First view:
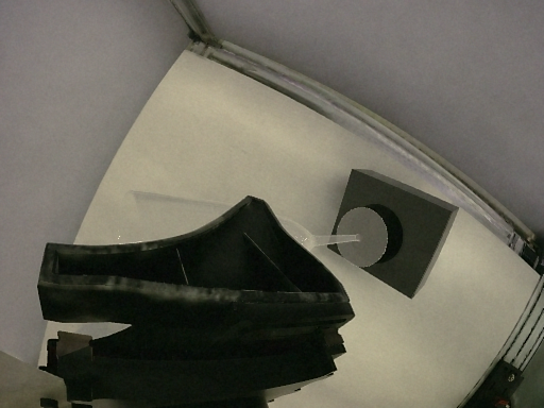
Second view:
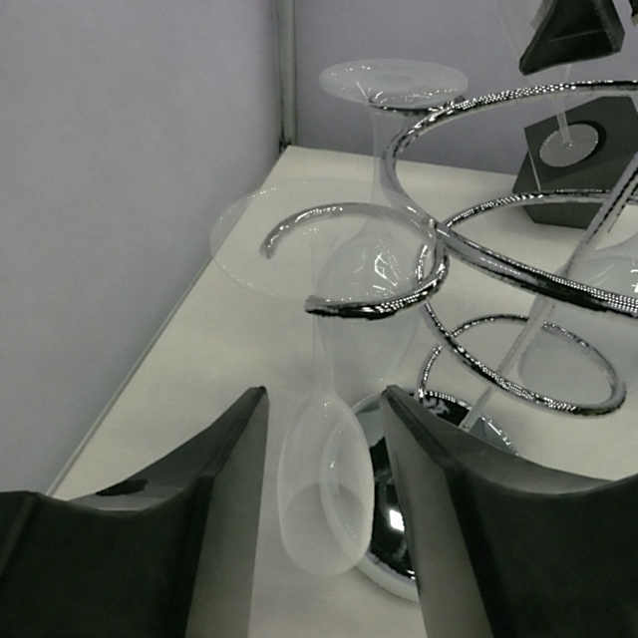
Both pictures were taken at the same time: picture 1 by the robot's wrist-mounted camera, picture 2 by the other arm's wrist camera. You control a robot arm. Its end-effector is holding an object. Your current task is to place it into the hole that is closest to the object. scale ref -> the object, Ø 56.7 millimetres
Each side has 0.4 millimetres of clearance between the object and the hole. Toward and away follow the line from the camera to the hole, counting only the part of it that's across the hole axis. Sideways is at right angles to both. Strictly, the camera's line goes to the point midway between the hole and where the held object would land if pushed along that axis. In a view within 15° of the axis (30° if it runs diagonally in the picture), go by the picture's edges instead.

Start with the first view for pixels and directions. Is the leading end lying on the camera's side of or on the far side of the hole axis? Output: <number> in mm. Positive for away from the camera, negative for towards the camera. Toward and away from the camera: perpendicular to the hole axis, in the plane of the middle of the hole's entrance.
11.6
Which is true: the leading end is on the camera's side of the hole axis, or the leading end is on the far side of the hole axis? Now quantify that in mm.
far side, 11.6 mm
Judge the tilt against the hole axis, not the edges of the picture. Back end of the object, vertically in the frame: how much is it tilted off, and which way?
7°, up
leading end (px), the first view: (361, 237)
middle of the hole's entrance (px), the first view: (375, 234)
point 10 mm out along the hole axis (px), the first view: (370, 235)
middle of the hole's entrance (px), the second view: (576, 141)
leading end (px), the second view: (568, 145)
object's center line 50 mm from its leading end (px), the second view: (560, 113)
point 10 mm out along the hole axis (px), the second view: (576, 136)
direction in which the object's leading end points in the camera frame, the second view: [0.60, 0.38, 0.71]
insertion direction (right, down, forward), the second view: [0.53, 0.30, 0.79]
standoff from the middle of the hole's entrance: 7.3 mm
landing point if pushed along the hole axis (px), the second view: (568, 149)
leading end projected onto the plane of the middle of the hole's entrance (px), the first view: (364, 235)
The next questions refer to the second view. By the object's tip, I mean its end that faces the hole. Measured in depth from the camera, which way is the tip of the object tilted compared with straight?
Toward the camera
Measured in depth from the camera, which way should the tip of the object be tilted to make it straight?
Away from the camera
